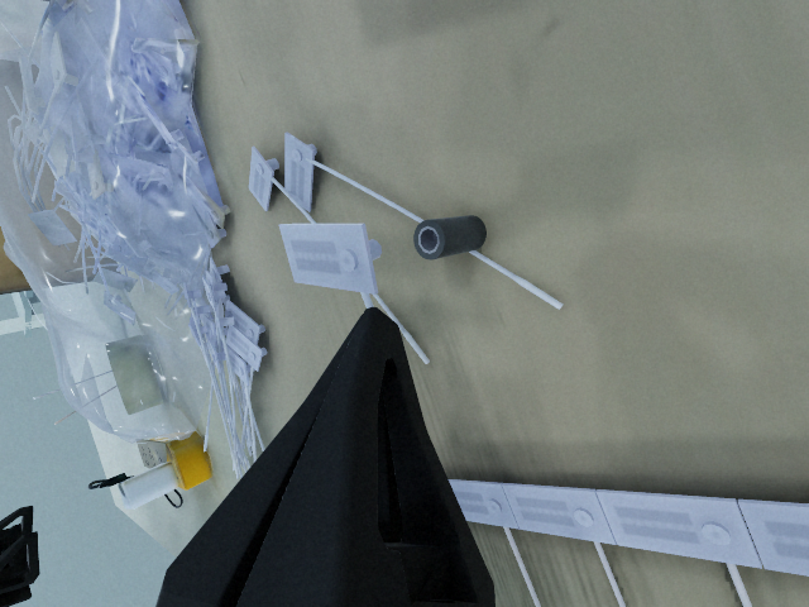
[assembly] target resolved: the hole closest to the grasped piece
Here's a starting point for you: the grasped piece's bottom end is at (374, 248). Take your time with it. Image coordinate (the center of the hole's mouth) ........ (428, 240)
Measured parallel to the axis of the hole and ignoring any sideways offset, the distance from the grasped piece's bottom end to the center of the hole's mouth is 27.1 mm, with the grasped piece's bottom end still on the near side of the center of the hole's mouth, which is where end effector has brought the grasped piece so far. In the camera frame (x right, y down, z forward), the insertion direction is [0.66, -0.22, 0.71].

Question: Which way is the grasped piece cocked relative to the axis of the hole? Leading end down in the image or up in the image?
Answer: up
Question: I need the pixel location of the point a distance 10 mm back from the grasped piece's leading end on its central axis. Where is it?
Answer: (351, 258)
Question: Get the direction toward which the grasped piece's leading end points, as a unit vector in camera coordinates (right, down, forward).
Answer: [0.61, -0.39, 0.69]
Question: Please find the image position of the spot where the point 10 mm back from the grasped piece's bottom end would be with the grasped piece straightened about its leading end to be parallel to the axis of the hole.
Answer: (349, 252)
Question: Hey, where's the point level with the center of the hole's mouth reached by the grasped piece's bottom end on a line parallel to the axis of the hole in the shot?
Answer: (428, 239)
